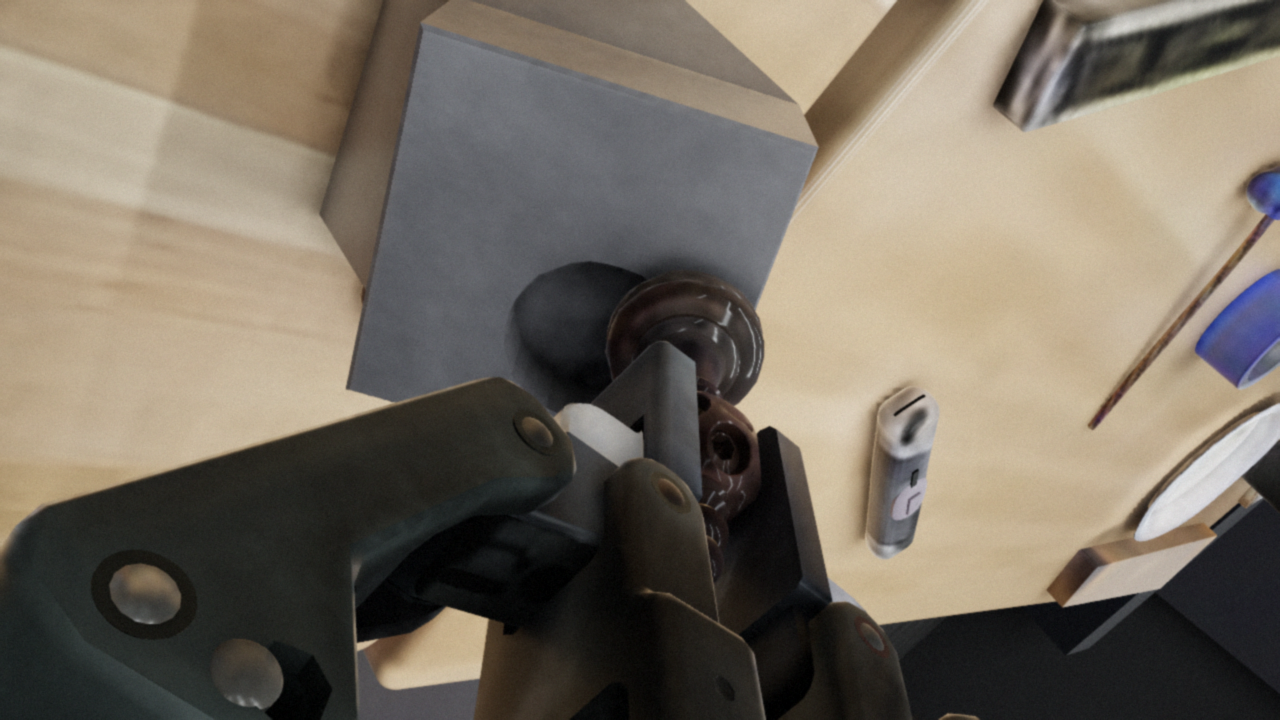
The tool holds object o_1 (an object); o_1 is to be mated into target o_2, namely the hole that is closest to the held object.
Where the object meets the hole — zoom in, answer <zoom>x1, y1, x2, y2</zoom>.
<zoom>310, 0, 970, 660</zoom>
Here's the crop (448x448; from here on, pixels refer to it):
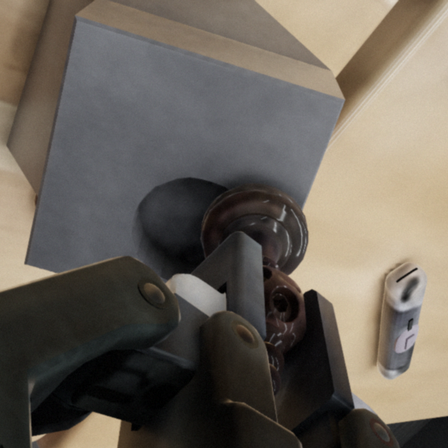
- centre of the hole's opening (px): (191, 233)
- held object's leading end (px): (254, 229)
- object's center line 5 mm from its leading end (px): (254, 237)
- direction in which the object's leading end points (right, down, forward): [0.03, -0.46, 0.89]
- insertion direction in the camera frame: [0.03, -0.44, 0.90]
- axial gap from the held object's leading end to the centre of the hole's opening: 3.0 mm
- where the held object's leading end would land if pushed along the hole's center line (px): (254, 225)
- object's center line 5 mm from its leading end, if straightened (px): (254, 237)
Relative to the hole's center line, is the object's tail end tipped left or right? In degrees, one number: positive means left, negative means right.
0
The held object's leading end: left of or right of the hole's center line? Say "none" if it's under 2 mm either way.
right
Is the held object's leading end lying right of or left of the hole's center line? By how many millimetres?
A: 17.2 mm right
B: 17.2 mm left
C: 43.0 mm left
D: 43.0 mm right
A
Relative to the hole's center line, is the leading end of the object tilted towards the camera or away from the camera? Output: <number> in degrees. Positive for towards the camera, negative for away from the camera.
1
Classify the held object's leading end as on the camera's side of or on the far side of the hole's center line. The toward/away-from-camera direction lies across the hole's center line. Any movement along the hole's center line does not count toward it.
camera's side
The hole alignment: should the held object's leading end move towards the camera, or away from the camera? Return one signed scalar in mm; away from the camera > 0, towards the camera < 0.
4.1
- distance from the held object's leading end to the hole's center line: 17.6 mm
